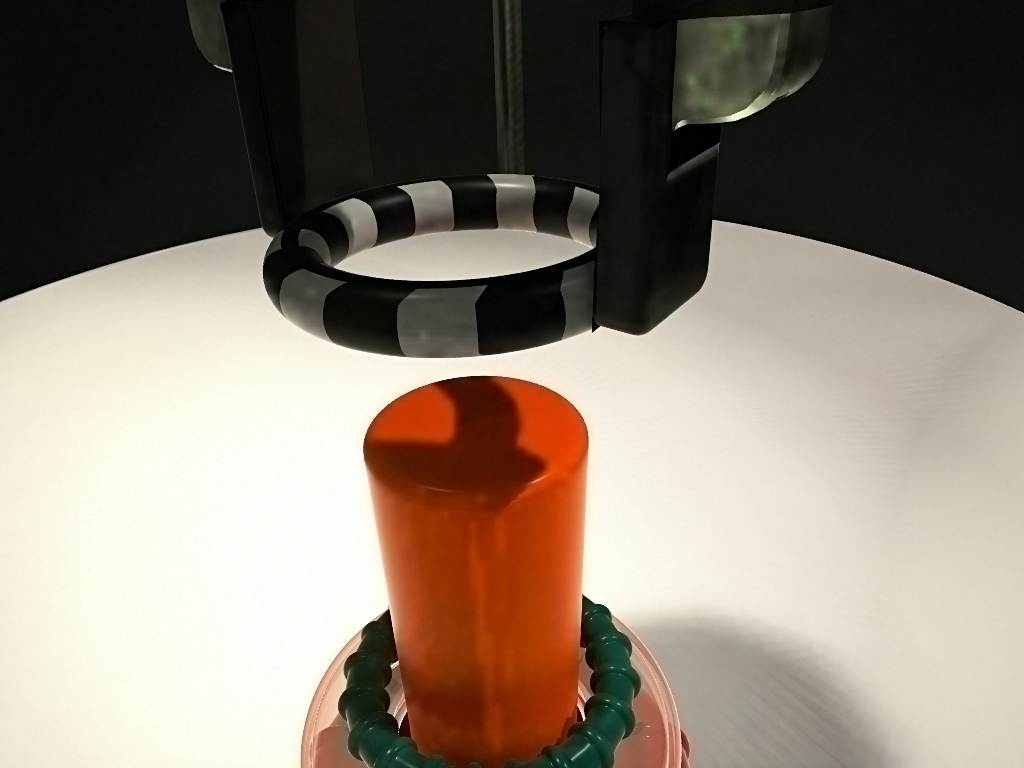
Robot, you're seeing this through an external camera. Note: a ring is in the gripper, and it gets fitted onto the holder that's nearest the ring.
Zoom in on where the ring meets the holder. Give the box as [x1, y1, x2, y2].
[110, 100, 670, 660]
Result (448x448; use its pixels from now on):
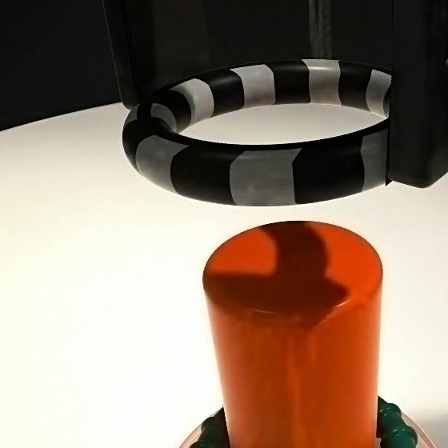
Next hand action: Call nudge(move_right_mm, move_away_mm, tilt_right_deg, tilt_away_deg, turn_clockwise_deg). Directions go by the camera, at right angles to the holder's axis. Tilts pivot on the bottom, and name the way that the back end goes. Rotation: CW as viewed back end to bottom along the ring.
nudge(0.2, 2.2, 1, 0, 0)
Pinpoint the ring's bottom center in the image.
(284,145)
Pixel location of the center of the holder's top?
(291,258)
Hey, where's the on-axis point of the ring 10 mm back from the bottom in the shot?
(280,96)
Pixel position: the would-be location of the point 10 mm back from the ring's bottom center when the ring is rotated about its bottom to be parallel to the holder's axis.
(280,96)
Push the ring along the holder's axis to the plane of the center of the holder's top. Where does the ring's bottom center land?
(291,264)
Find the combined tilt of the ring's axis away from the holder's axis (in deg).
1
